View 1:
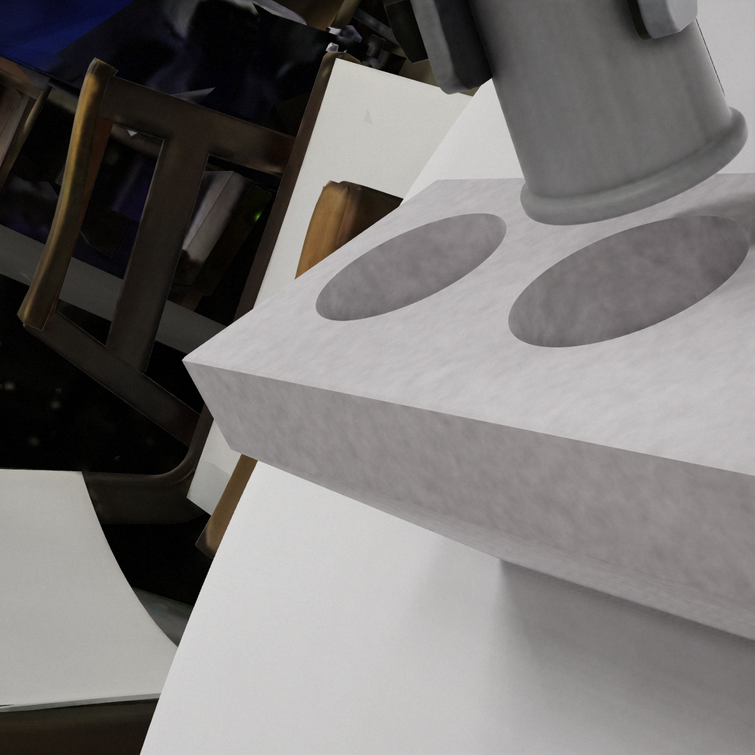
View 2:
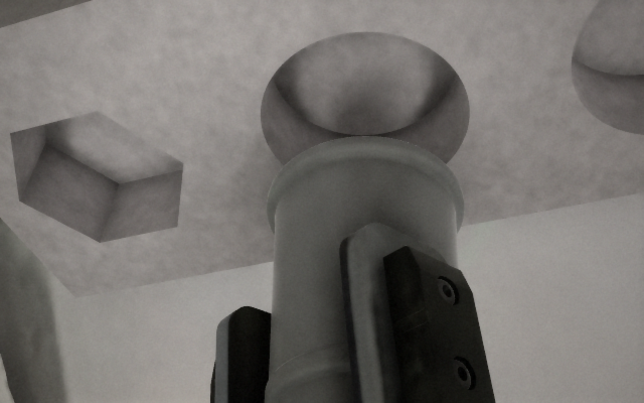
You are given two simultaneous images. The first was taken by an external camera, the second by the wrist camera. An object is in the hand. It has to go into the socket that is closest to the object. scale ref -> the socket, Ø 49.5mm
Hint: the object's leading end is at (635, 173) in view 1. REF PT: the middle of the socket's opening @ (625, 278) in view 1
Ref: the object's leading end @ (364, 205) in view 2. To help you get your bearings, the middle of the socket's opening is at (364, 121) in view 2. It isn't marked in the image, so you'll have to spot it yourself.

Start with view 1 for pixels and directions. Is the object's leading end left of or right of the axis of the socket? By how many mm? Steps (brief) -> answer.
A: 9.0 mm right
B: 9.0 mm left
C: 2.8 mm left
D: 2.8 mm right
Leading end at (635, 173), socket at (625, 278)
Gap along the axis ≈ 18.0 mm
Pushed straight in, it lands at (666, 254)
Its miss has a component of 46.7 px right
Scale that way ≈ 5.18 px/mm
Offset = 46.7 / 5.18 = 9.0 mm
Final answer: A

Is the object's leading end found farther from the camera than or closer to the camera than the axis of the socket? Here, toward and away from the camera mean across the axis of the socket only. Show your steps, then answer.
View 1: leading end at (635, 173), socket at (625, 278)
View 2: leading end at (364, 205), socket at (364, 121)
Let g be the gap along the axis, d the offset away from view 1's camera, and s the offset to the right in view 1
s ≈ 9.0 mm
In view 1 it looks 18.1 mm out along the axis: 0.92 g + 0.39 d - 0.01 s = 18.1
In view 2 it looks 0.0 mm across the axis (right is positive): 0.91 d - 0.42 s = 0.0
Solving: g = 18.0 mm, d = 4.2 mm
Final answer: Farther

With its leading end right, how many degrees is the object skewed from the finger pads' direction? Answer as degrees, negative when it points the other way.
0
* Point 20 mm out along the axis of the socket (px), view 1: (590, 189)
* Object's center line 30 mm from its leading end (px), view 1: (583, 29)
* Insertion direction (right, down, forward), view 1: [0.41, 0.83, 0.38]
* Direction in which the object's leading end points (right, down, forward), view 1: [0.39, 0.83, 0.39]
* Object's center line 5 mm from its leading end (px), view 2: (364, 221)
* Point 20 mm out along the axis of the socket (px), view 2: (364, 180)
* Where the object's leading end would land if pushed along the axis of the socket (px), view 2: (364, 153)
